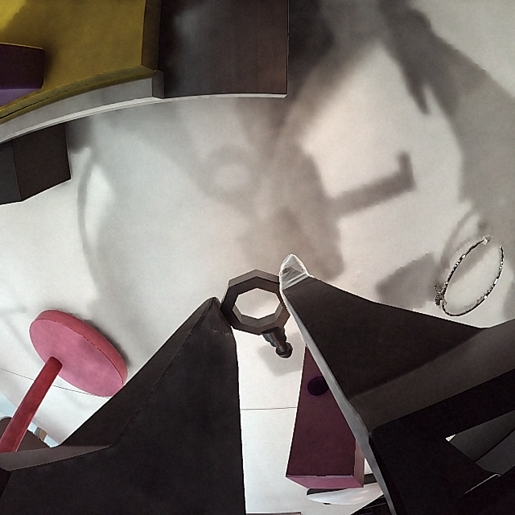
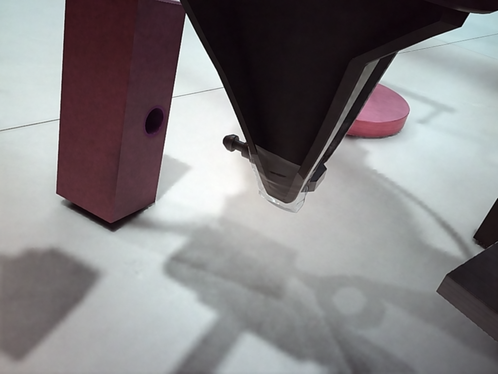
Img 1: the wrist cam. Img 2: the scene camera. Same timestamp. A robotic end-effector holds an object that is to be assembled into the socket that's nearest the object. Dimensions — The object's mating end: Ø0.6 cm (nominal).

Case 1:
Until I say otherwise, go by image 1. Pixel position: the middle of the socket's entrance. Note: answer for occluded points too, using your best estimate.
[318, 385]
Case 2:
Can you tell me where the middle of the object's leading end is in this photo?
[287, 355]
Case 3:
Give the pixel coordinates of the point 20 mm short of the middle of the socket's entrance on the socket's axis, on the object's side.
[304, 360]
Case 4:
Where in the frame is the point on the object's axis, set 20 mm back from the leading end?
[265, 318]
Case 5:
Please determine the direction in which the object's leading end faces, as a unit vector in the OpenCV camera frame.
[0.41, 0.81, 0.42]
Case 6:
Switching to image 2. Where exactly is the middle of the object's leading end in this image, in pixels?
[224, 139]
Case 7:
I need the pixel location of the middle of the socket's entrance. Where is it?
[154, 121]
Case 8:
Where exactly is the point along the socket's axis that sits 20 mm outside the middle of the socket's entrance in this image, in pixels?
[199, 140]
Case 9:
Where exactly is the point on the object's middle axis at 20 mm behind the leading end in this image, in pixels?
[275, 160]
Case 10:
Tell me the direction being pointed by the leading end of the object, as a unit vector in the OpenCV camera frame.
[-0.86, -0.39, 0.33]
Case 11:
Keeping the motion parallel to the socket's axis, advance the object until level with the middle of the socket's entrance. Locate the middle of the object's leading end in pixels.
[161, 114]
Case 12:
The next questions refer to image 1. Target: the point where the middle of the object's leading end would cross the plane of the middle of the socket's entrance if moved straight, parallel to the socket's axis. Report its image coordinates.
[310, 391]
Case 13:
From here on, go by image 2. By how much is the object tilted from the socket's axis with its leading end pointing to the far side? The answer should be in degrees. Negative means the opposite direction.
1
